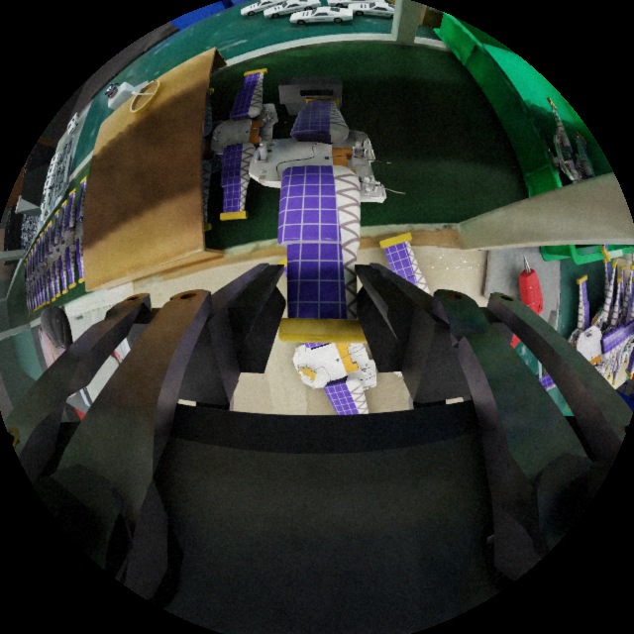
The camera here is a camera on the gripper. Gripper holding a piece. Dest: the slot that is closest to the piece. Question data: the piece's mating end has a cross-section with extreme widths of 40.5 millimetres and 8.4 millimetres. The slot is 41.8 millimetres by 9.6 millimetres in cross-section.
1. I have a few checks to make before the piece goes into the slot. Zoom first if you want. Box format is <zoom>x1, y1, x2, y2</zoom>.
<zoom>250, 60, 360, 170</zoom>
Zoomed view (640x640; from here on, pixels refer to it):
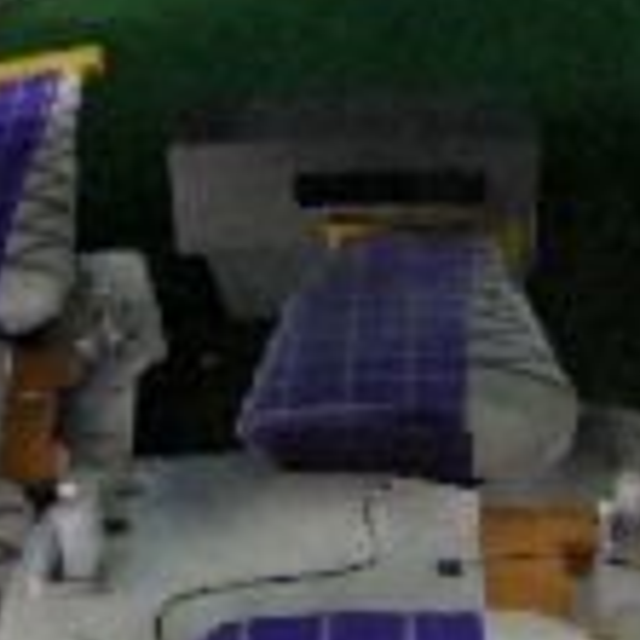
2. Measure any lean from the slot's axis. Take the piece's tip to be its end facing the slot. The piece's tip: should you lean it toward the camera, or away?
toward
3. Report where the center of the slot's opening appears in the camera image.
(391, 187)
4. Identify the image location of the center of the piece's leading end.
(422, 228)
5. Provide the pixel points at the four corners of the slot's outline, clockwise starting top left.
(293, 173), (488, 171), (485, 205), (295, 208)
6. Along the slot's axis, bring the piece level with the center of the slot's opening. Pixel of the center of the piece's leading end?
(417, 208)
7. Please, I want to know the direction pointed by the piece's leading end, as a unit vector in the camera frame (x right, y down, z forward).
[0.01, -0.95, 0.31]
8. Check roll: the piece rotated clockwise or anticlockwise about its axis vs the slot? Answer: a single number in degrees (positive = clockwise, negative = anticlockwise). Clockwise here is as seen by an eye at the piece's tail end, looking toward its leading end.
+1
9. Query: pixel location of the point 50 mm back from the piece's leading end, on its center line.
(424, 298)
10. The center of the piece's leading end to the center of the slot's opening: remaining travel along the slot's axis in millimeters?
Unclear at this size: roughly 0 to 33 mm. A closer look would help.
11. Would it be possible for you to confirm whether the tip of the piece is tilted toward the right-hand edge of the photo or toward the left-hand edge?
It is tilted toward the right-hand edge.
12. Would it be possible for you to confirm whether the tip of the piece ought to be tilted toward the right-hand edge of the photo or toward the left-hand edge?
It ought to be tilted toward the left-hand edge.
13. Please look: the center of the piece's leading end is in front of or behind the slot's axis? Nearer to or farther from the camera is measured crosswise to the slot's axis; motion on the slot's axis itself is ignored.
behind
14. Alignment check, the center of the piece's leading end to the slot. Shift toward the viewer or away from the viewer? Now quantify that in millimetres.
toward, 7.0 mm
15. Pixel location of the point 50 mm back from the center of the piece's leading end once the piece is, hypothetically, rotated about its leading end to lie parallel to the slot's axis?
(445, 325)
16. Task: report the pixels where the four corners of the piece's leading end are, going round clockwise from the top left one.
(328, 210), (518, 218), (514, 250), (327, 241)
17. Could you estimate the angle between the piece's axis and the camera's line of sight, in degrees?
17 degrees
